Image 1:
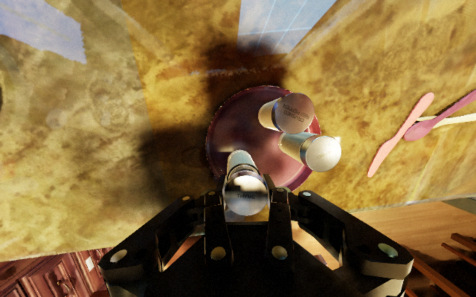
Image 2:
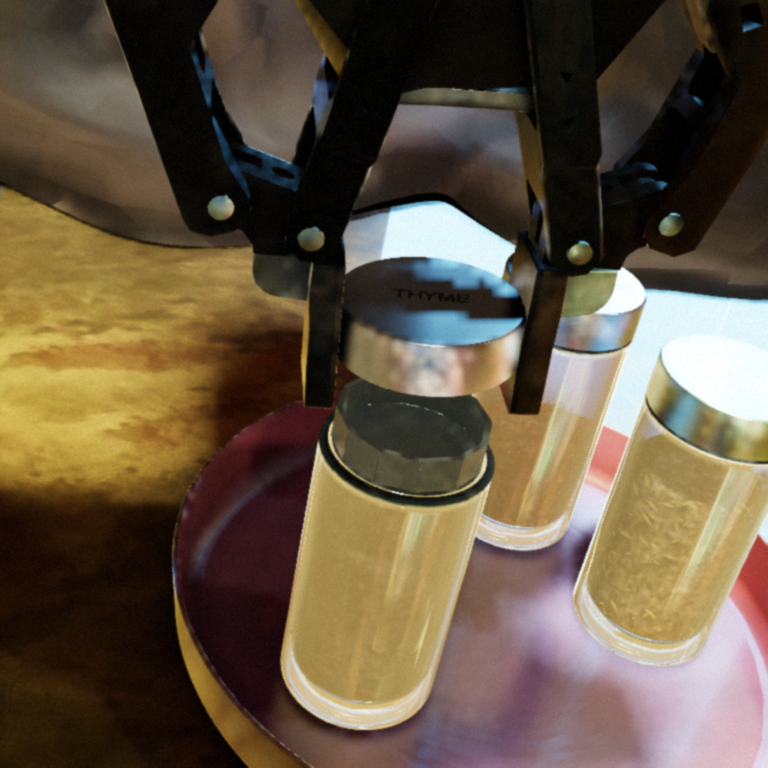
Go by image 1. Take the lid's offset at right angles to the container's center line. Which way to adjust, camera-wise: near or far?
Far.
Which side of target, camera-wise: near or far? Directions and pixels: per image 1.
Near.
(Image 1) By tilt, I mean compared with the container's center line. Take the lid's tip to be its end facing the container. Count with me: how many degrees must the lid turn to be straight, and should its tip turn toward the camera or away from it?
2 degrees, toward the camera.
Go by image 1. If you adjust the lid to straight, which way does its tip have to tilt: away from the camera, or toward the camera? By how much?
Toward the camera, 2 degrees
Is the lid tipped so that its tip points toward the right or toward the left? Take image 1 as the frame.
Its tip points toward the right.
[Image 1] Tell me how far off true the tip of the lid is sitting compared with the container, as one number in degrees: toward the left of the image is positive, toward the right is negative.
-5°
